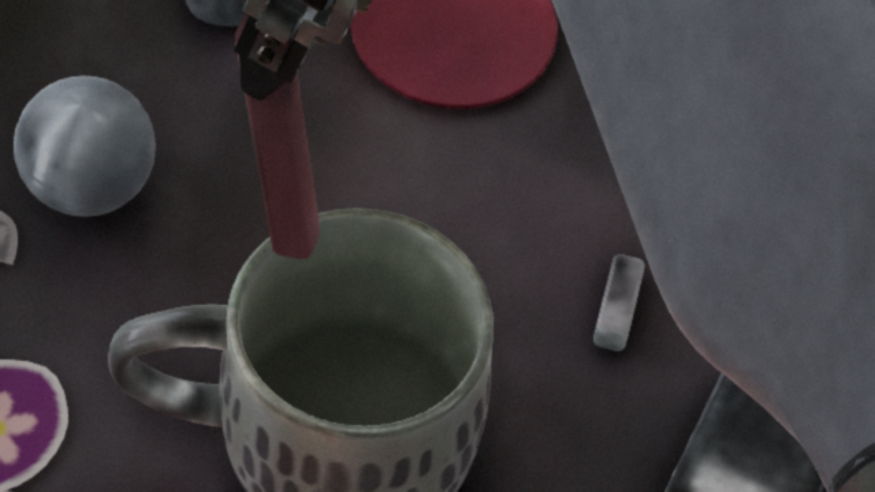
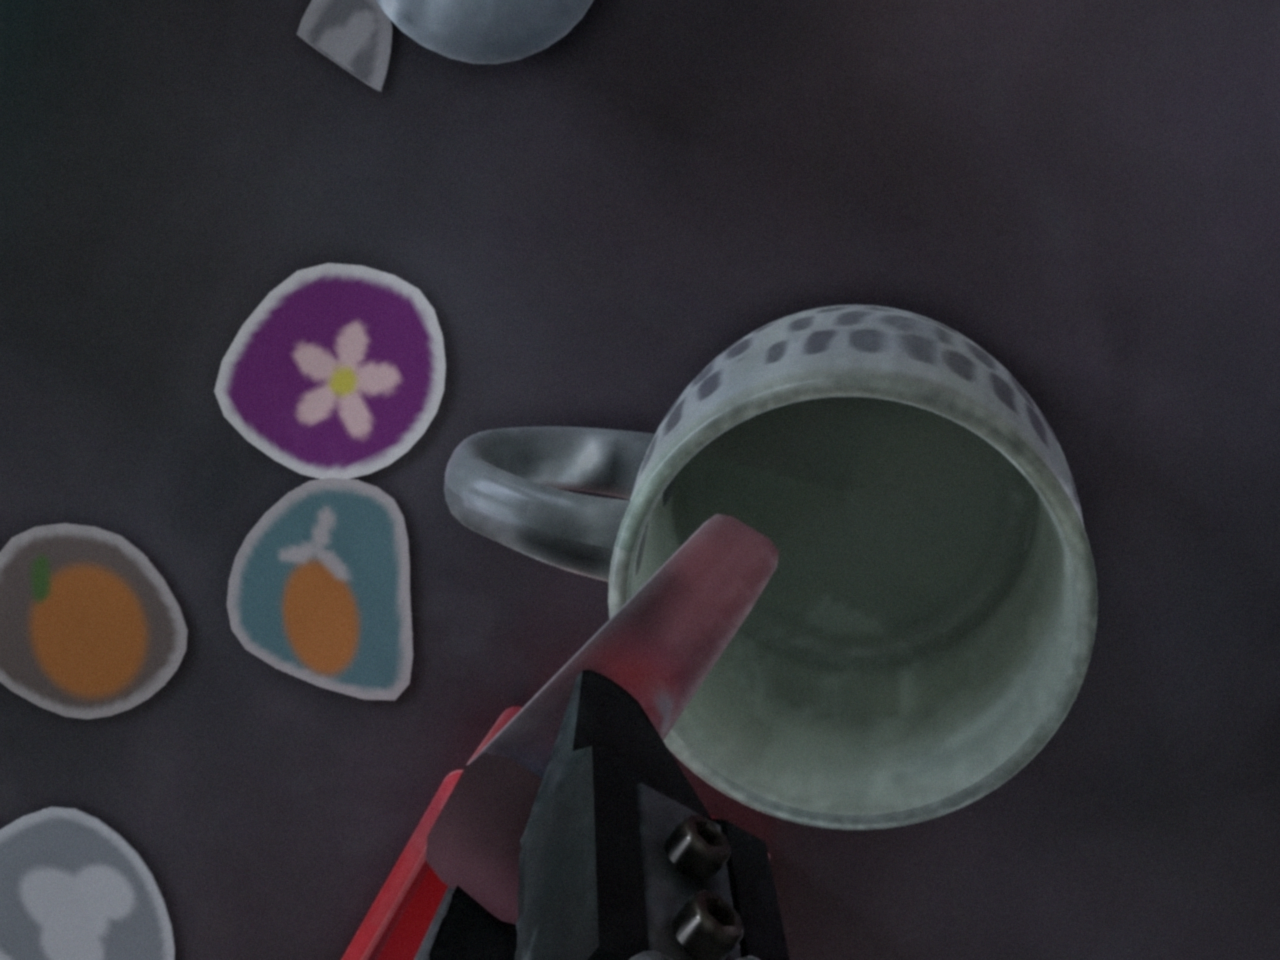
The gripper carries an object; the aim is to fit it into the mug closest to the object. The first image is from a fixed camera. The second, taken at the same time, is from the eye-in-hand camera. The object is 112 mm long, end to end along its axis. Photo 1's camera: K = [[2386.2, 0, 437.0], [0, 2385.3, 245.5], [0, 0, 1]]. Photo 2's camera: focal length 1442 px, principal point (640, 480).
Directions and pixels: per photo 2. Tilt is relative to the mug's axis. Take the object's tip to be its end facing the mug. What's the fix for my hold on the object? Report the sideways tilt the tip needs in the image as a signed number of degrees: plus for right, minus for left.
-7°

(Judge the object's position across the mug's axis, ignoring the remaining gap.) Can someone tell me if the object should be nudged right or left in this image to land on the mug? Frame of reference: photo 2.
It should be nudged right.

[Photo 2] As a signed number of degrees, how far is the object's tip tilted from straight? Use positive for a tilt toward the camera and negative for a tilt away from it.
-3°

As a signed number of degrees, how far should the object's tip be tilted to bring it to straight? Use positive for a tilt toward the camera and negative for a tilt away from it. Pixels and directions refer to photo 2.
+3°

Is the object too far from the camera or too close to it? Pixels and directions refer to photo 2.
Too close to the camera, by 16.2 mm.
